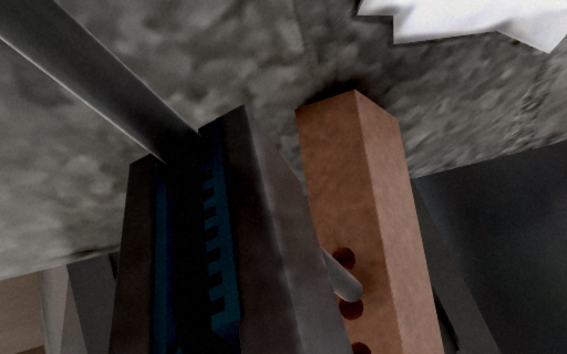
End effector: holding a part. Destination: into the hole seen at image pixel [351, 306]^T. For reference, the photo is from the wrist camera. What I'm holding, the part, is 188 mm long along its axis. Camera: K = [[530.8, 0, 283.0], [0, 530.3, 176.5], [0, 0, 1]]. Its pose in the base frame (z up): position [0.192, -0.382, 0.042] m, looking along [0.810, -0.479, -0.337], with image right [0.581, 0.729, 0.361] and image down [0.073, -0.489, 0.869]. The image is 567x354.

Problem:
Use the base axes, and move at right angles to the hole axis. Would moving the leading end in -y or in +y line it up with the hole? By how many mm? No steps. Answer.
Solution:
5.0 mm -y

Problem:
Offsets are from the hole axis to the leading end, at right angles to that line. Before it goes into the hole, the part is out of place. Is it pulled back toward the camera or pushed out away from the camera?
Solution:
Pulled back

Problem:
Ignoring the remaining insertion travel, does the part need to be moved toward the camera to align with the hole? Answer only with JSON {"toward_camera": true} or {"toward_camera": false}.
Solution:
{"toward_camera": false}

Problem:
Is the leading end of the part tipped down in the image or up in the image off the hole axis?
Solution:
Down

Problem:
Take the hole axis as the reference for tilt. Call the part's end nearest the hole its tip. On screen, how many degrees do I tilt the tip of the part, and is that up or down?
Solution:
15°, up

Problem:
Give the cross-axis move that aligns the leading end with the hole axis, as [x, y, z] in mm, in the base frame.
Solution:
[-0.6, -5.0, 3.4]

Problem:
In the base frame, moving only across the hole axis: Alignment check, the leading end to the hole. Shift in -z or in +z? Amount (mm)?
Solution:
3.4 mm +z

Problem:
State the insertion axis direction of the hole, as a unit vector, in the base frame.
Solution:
[0.99, -0.11, 0.00]

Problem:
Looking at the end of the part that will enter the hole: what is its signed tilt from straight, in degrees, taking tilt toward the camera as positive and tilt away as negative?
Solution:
-9°

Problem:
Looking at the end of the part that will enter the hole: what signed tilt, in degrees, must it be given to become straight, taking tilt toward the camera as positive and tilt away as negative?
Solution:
9°
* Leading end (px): (353, 292)
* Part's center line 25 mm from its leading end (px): (329, 272)
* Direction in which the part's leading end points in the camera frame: [0.39, 0.42, 0.82]
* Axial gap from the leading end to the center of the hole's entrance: 5.1 mm
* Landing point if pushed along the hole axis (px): (359, 291)
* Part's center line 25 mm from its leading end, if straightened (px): (320, 297)
